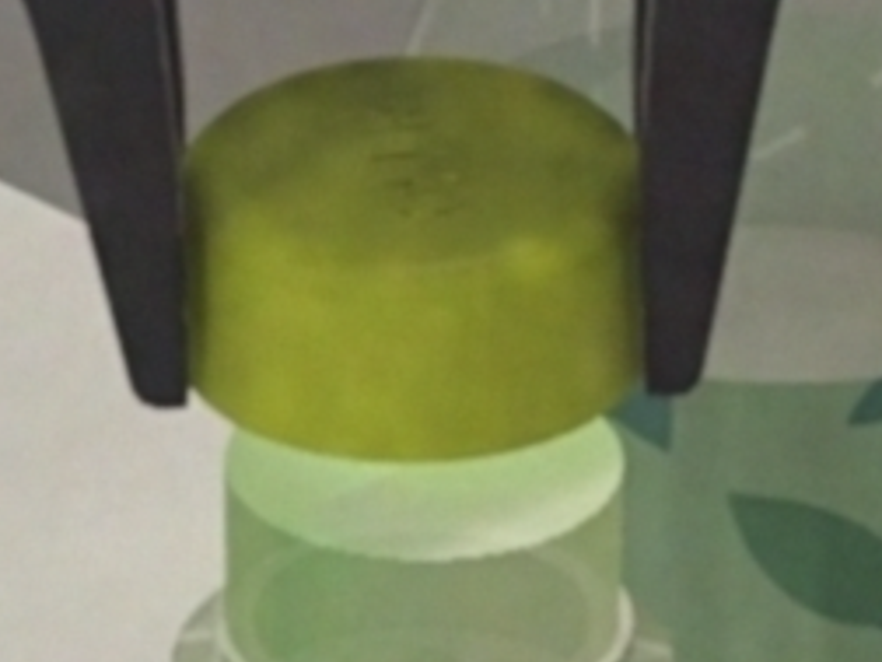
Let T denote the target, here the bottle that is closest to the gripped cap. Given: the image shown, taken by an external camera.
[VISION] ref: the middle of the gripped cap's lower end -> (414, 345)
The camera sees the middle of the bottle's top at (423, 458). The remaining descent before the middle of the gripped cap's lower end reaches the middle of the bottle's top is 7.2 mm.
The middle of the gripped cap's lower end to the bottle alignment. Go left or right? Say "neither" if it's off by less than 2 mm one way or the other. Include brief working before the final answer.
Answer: Lower end at (414, 345), bottle at (423, 458)
Gap along the axis ≈ 7.2 mm
Pushed straight on, it lands at (414, 442)
Its miss has a component of 8.3 px left
Scale that way ≈ 15.56 px/mm
Offset = 8.3 / 15.56 = 0.5 mm
=> neither
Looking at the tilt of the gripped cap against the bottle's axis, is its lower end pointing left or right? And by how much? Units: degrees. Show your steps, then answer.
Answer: Lower end at (414, 345)
10 mm back along its center line: (412, 208)
If it were straight, that would be at (414, 207)
The difference has a component of 1.8 px left
At about 15.75 px/mm, that's 1.8 / 15.75 = 0.1 mm
Its back end leans asin(0.1 / 10) = 1° that way, so its lower end points right
=> right, 1°
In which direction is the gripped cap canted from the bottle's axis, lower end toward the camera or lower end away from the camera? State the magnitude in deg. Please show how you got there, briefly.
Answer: If it were straight, the gripped cap would be seen about 61° from end-on
It's seen about 61° from end-on
Its back end leans 61 - 61 = 0°
=> 0°
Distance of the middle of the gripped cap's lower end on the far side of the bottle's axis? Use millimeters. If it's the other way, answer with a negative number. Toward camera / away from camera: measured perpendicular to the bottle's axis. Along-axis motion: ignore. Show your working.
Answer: Lower end at (414, 345), bottle at (423, 458)
Gap along the axis ≈ 7.2 mm
Pushed straight on, it lands at (414, 442)
Its miss has a component of 15.5 px away from the camera
Scale that way ≈ 7.74 px/mm
Offset = 15.5 / 7.74 = 2.0 mm
=> +2.0
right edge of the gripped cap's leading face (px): (650, 342)
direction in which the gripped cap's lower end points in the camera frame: [0.03, 0.87, 0.49]
